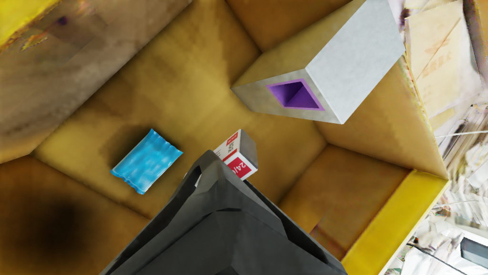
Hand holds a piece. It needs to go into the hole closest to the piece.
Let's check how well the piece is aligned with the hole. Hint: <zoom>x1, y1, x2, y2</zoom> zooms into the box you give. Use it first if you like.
<zoom>150, 50, 350, 250</zoom>
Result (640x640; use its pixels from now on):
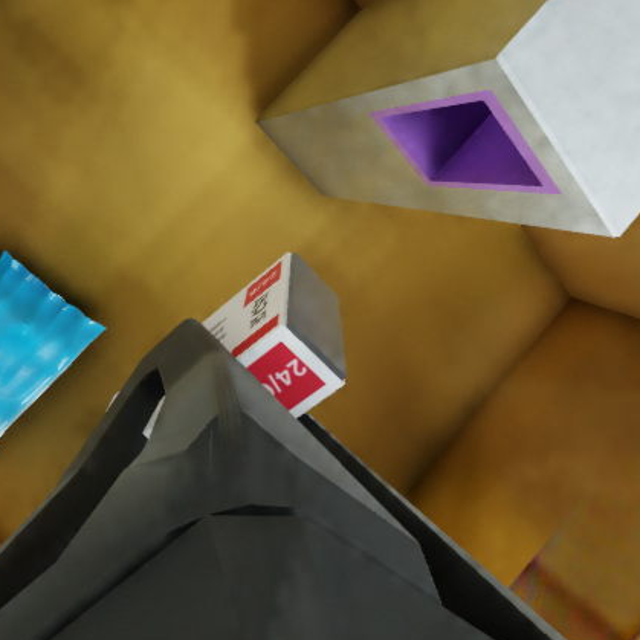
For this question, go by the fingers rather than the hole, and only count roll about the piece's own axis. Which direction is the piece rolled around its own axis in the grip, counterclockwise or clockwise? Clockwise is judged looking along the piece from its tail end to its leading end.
counterclockwise
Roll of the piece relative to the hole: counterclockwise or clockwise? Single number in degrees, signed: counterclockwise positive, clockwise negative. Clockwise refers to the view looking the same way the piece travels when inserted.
4.1
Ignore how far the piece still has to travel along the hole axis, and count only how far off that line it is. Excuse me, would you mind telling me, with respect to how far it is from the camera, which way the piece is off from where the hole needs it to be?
Too far from the camera
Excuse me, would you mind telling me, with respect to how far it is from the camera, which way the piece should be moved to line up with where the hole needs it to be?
Nearer the camera
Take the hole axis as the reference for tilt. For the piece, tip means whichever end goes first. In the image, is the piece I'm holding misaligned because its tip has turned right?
Yes
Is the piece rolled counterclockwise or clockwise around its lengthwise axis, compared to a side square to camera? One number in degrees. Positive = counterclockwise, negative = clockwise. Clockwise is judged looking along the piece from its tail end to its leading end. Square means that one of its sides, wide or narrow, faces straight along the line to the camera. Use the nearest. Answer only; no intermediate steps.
-22.6
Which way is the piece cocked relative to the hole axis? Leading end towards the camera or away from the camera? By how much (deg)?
21.8 degrees towards
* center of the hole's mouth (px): [451, 148]
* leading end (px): [318, 307]
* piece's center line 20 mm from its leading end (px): [237, 369]
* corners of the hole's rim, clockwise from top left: [379, 117], [483, 100], [543, 186], [430, 180]
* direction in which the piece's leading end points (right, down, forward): [0.75, -0.60, -0.29]
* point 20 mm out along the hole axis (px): [374, 233]
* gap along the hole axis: 34.8 mm
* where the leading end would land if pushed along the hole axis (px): [446, 165]
